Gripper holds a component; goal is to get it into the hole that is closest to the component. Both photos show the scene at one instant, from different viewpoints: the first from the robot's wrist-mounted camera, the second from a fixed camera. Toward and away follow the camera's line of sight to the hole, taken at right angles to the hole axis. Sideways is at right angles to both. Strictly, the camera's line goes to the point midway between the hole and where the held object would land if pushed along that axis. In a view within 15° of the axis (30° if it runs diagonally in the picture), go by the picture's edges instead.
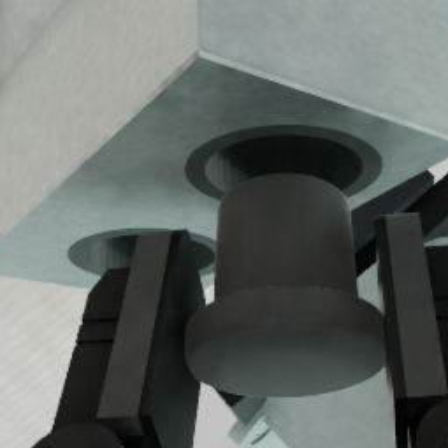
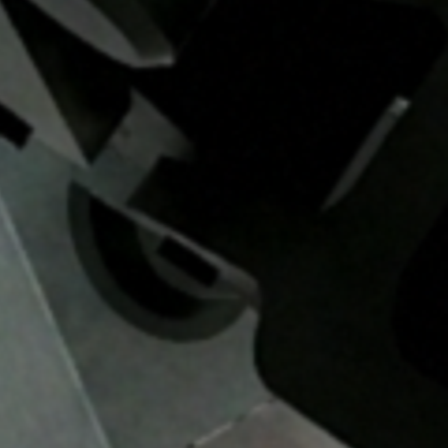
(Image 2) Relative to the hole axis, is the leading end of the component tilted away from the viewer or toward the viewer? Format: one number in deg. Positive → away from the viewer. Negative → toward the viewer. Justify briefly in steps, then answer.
If it were straight, the component would be seen about 40° from end-on
It's seen about 33° from end-on
Its rear end leans 40 - 33 = 7° toward the viewer, so its leading end points away from the viewer
Answer: 7
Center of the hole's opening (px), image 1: [284, 171]
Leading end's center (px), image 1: [284, 206]
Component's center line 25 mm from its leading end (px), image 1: [287, 348]
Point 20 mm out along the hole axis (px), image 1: [288, 286]
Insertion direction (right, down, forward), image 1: [-0.06, -0.94, 0.34]
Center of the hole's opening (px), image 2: [173, 229]
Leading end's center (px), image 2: [201, 221]
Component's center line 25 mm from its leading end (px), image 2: [319, 200]
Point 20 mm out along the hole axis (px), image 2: [266, 195]
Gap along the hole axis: 6.3 mm
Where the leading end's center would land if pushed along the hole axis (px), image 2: [174, 231]
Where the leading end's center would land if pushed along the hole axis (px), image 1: [282, 170]
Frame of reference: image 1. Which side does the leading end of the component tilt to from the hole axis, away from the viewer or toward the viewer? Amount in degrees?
Away, 9 deg
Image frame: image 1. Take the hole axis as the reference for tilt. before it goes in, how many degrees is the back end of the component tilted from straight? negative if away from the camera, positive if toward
+9°
